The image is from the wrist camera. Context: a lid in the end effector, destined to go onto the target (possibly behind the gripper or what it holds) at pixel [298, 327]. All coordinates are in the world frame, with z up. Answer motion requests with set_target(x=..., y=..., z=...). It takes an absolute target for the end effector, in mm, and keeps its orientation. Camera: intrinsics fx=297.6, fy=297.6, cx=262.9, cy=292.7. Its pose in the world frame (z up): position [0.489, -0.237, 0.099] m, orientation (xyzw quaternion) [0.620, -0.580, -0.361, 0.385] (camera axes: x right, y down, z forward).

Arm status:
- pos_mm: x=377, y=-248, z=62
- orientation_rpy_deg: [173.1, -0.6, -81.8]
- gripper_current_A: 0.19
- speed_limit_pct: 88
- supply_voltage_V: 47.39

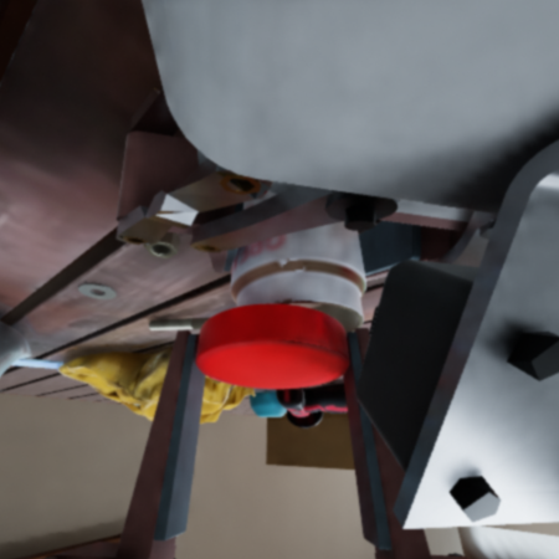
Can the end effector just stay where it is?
set_target(x=377, y=-248, z=62)

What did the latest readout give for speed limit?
88%
